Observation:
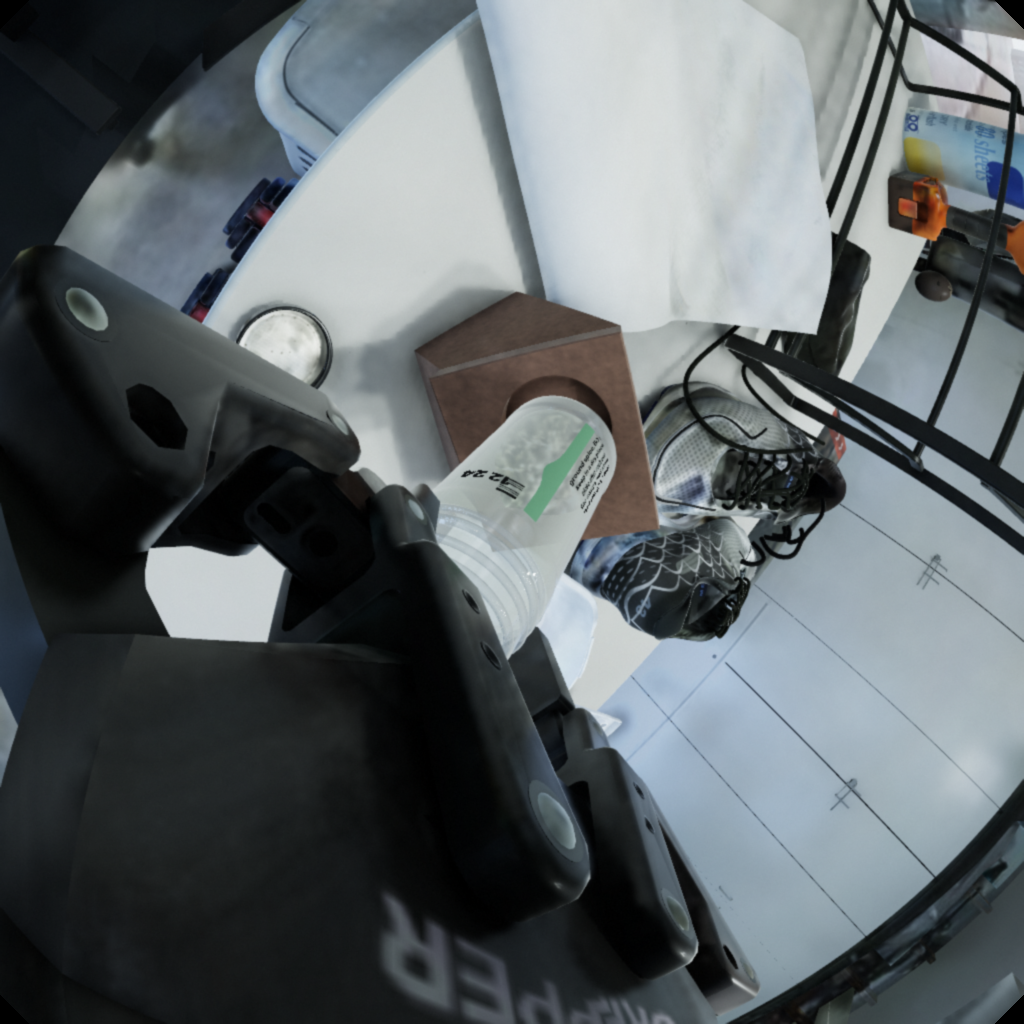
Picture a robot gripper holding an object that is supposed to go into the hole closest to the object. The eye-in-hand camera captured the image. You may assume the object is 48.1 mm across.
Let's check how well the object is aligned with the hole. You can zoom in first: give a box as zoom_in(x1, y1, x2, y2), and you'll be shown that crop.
zoom_in(430, 300, 760, 630)
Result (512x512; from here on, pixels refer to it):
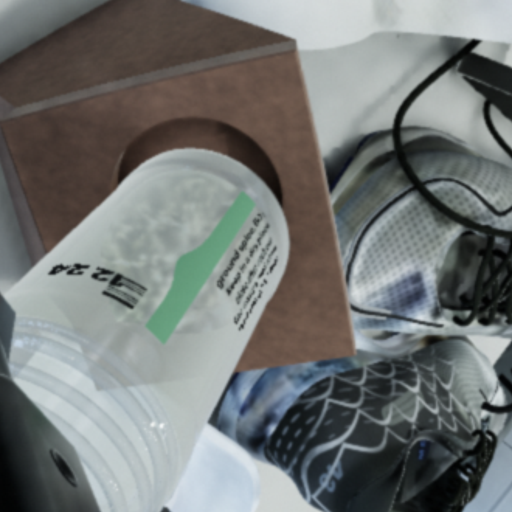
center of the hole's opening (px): (195, 200)
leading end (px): (201, 232)
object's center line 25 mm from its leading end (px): (168, 276)
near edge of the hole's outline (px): (218, 120)
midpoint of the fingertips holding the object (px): (43, 442)
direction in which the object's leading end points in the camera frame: [0.39, -0.52, 0.76]
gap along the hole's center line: 18.1 mm
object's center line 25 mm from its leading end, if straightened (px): (190, 275)
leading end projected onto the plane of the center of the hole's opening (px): (209, 207)
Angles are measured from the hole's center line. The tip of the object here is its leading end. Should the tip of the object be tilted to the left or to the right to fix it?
The tip should be tilted to the left.
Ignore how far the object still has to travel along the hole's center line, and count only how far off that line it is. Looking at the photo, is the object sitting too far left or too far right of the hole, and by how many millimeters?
Too far right, 4.2 mm
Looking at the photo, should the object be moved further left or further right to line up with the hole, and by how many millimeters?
Further left, 4.2 mm
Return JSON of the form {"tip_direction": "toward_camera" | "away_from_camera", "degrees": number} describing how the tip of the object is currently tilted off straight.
{"tip_direction": "toward_camera", "degrees": 5}
